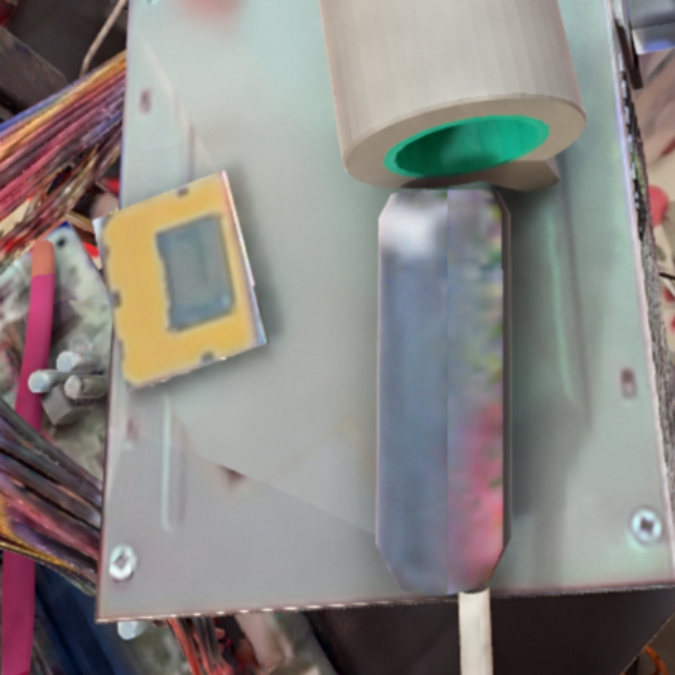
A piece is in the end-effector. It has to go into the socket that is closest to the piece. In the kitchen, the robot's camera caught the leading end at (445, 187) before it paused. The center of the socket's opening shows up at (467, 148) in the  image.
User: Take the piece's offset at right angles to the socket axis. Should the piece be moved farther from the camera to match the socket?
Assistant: No
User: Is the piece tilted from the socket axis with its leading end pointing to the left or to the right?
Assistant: Right
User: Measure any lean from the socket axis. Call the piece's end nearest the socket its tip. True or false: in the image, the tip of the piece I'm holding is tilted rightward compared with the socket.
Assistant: True
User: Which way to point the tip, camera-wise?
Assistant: Away from the camera.
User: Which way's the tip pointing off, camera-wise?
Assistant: Toward the camera.
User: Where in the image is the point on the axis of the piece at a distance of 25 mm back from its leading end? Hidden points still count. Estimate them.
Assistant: (447, 336)
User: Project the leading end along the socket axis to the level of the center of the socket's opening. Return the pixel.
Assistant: (443, 177)
